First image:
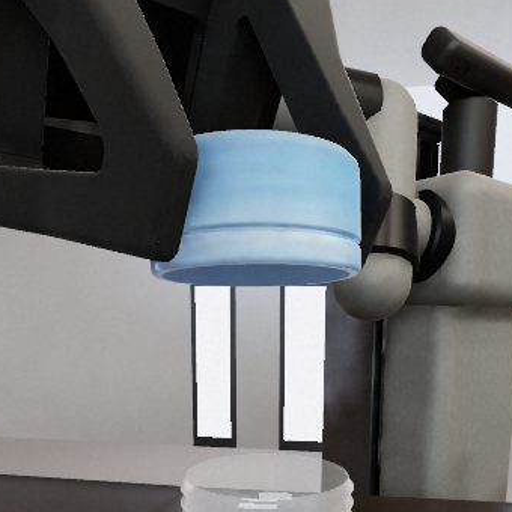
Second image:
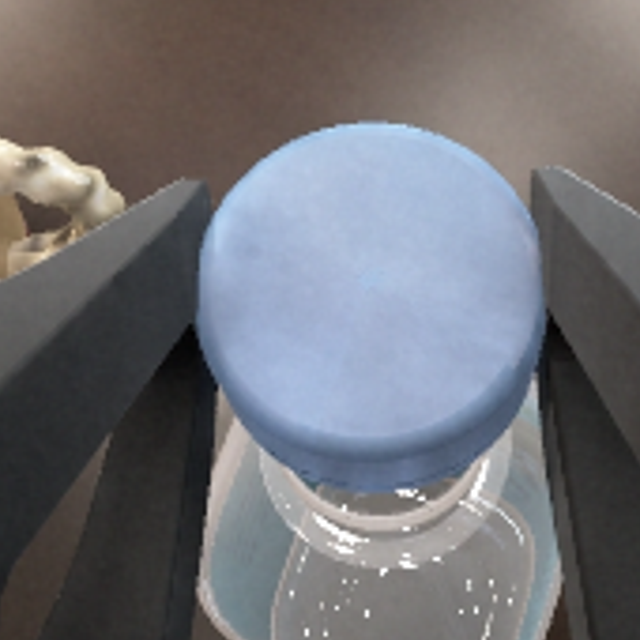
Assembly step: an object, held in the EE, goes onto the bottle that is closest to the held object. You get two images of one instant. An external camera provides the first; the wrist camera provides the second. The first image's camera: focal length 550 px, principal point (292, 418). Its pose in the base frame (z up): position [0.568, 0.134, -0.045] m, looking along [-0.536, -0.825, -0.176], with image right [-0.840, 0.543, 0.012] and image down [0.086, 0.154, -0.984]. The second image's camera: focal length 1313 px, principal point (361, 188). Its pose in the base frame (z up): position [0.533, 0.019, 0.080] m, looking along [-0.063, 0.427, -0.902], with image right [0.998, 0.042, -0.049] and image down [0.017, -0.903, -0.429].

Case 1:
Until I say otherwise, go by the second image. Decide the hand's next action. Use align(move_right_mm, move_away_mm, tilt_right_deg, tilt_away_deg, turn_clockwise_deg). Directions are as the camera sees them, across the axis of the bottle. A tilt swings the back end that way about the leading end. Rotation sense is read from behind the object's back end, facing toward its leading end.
align(-0.6, 1.9, 0, 3, 0)
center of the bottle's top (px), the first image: (267, 476)
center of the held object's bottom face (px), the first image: (257, 276)
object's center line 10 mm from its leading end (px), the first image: (255, 206)
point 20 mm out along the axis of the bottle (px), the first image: (268, 348)
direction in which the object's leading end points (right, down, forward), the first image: [0.02, 0.99, 0.14]
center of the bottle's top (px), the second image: (379, 403)
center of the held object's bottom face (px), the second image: (376, 332)
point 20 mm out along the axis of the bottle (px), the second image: (372, 348)
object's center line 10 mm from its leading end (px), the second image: (372, 299)
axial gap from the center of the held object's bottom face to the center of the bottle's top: 30.5 mm
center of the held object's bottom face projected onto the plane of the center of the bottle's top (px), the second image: (386, 418)
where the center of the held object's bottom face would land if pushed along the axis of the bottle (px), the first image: (257, 474)
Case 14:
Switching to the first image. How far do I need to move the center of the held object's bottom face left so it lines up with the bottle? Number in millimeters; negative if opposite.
-1.7
